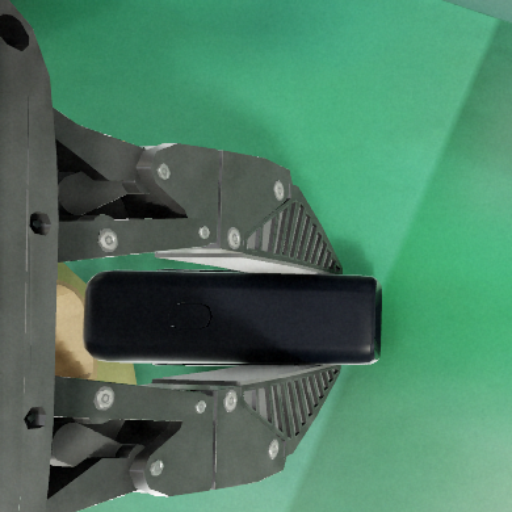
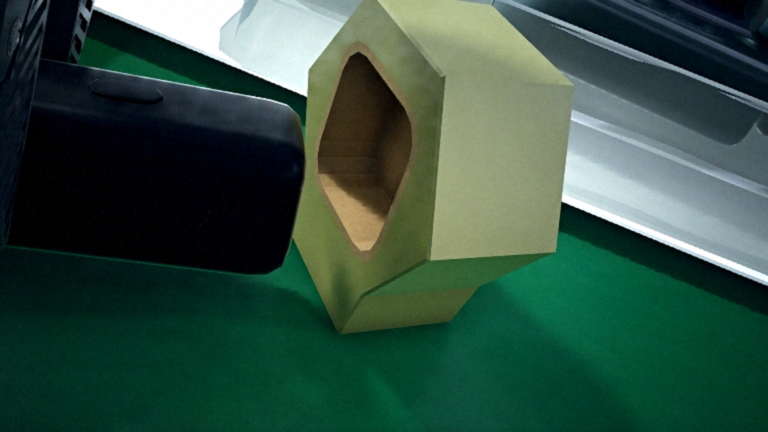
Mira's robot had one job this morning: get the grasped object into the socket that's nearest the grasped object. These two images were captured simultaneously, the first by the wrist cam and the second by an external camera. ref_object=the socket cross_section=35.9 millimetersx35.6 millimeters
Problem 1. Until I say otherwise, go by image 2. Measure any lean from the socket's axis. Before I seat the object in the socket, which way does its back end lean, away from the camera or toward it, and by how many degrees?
Away from the camera, by 16 degrees.
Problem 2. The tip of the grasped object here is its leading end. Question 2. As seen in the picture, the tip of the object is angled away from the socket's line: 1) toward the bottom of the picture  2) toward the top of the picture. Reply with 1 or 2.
1
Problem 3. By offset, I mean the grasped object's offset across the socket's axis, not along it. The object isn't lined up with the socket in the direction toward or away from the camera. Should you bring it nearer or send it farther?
Nearer
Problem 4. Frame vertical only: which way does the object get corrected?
Toward the top
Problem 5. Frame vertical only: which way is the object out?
Toward the bottom
